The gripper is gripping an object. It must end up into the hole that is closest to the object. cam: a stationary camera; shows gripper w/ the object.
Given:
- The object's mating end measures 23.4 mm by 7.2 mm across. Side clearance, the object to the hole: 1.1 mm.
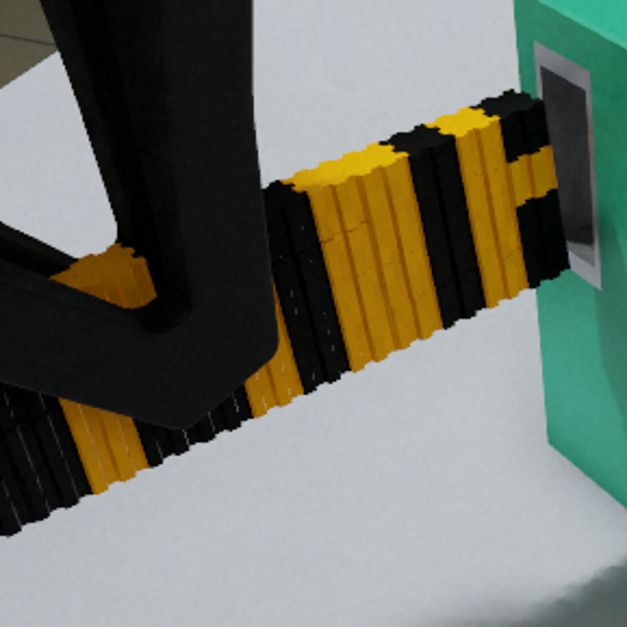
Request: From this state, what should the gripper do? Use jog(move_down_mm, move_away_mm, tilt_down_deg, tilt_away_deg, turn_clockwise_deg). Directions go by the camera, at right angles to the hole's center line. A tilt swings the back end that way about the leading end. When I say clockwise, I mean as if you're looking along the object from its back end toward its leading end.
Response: jog(-0.1, 0.1, -1, 0, 7)

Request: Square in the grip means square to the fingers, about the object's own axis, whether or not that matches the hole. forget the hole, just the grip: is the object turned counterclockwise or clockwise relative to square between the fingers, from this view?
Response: counterclockwise

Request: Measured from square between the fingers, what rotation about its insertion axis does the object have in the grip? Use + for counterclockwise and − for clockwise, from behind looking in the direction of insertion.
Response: 7°
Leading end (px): (544, 179)
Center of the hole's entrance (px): (568, 168)
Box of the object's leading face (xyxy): [514, 86, 572, 268]
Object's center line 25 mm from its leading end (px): (370, 253)
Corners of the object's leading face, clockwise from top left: (514, 86), (546, 100), (572, 268), (541, 251)
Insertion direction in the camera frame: [0.77, -0.38, 0.51]
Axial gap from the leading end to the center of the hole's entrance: 3.8 mm
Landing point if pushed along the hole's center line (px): (568, 169)
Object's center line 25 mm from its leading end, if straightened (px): (369, 250)
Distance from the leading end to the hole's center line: 0.1 mm
